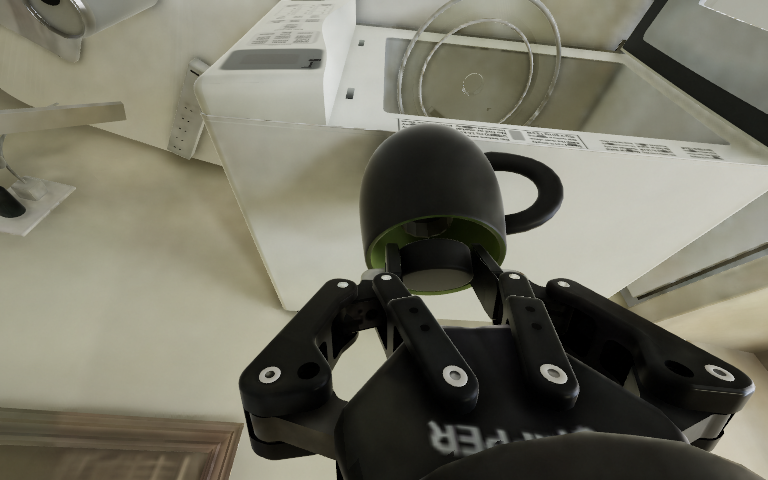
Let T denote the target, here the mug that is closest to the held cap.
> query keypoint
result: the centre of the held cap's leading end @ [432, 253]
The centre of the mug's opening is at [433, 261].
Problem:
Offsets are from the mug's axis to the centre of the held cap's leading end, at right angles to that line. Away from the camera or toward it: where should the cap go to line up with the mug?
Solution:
Away from it
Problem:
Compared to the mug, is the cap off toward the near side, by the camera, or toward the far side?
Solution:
Toward the near side, 17.2 mm.
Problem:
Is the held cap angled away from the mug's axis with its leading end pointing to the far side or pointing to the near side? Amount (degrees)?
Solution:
near side, 13 degrees
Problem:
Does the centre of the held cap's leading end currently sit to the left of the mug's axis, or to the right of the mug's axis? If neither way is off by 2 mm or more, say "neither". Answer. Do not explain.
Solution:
neither
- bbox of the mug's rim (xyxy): [369, 217, 500, 292]
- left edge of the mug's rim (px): [371, 267]
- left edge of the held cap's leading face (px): [396, 256]
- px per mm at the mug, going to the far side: 0.9
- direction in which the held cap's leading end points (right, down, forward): [0.00, -0.90, 0.44]
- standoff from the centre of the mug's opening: 5.7 mm
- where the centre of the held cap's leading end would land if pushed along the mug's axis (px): [431, 245]
